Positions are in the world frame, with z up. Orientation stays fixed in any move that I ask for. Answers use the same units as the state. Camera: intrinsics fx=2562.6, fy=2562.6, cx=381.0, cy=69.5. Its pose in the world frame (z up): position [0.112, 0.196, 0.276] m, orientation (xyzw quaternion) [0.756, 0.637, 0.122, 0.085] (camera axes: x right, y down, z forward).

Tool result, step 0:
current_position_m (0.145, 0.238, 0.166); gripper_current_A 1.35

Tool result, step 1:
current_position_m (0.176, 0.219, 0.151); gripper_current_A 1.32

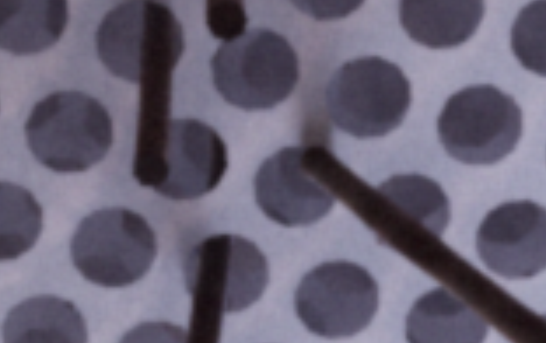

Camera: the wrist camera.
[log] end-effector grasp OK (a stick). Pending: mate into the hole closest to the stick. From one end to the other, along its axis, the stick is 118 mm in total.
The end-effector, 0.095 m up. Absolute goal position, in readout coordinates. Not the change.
(0.176, 0.219, 0.246)
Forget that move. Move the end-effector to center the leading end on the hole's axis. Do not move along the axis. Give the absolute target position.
(0.178, 0.217, 0.151)
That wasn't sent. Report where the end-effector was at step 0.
(0.145, 0.238, 0.166)
